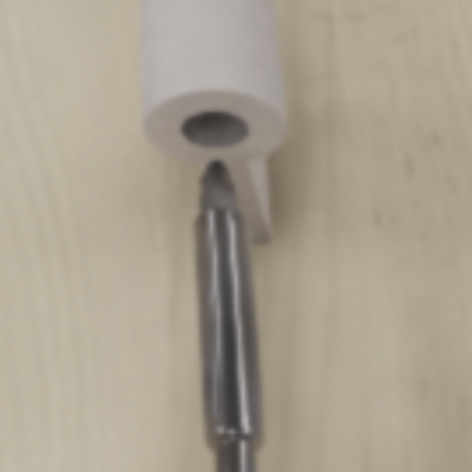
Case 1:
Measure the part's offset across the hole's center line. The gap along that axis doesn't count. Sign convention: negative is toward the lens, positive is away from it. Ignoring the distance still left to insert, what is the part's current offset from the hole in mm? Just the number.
2.0
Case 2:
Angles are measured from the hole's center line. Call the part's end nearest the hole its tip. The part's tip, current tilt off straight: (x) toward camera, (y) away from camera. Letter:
y
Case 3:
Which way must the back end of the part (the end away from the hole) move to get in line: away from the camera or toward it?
Away from the camera
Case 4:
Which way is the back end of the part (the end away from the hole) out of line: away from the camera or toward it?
Toward it
